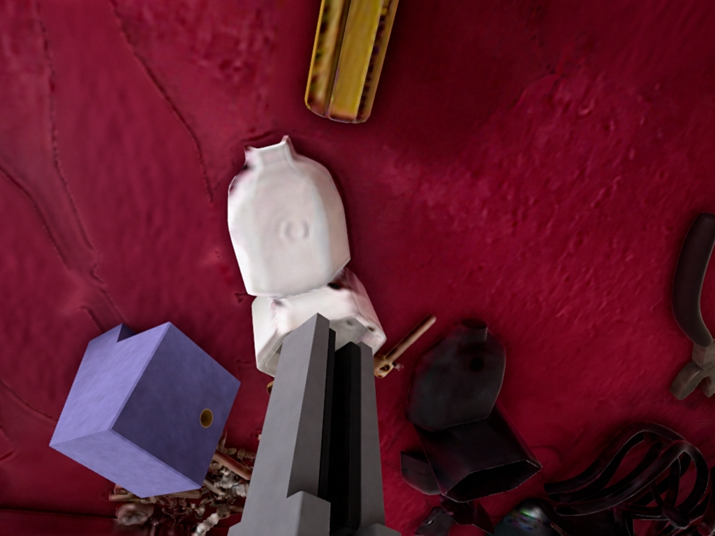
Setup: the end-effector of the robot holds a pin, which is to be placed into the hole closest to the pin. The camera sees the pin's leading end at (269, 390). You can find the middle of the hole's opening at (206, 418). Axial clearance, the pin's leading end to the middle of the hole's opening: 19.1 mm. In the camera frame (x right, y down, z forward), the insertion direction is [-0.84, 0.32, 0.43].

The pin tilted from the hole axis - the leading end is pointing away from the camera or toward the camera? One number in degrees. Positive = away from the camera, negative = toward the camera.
3.2
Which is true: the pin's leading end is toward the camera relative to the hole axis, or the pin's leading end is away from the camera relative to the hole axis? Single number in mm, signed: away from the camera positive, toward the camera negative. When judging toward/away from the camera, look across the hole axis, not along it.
5.9
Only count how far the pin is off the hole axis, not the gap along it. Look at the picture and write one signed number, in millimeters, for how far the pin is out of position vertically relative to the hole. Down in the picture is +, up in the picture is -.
-2.9 mm
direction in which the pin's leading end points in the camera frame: [-0.75, 0.49, 0.43]
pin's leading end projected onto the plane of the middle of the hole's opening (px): (219, 403)
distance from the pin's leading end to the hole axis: 6.6 mm
